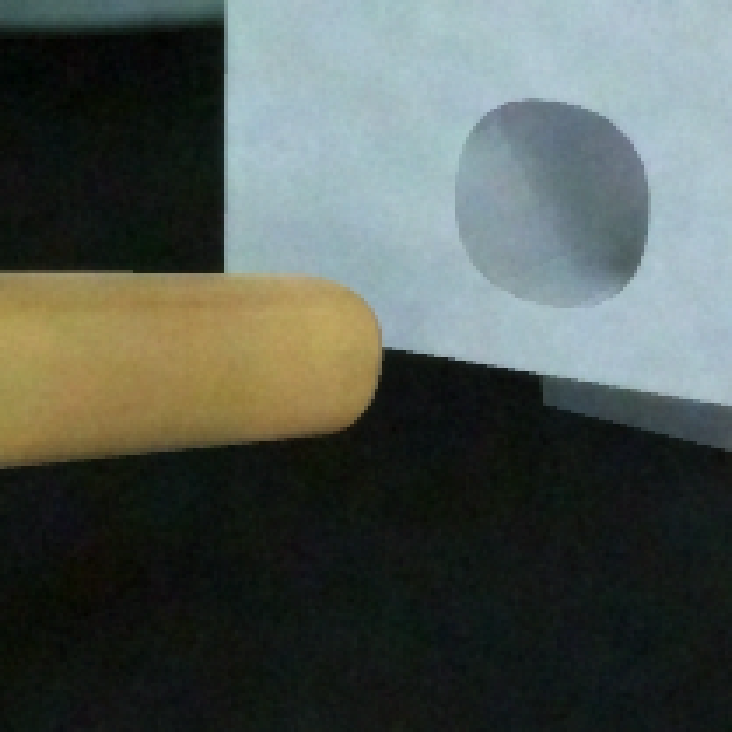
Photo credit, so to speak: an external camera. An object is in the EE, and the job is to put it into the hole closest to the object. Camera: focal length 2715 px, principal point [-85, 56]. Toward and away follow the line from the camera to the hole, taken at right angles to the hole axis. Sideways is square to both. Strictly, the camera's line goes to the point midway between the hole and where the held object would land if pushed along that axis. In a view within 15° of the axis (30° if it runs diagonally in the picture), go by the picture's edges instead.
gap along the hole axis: 23 mm
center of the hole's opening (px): [550, 203]
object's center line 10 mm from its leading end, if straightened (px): [202, 406]
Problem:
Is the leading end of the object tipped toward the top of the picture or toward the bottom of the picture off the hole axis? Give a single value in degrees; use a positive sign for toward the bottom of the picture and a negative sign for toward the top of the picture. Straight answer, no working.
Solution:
11
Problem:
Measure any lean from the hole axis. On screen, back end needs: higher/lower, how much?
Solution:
Lower, 11°
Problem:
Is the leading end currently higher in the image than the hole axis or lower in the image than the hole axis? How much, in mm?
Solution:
2 mm lower
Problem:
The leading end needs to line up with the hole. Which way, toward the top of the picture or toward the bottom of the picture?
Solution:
up
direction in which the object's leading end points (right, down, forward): [0.65, 0.06, 0.75]
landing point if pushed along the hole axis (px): [559, 253]
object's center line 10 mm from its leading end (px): [193, 359]
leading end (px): [325, 353]
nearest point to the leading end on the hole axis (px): [315, 296]
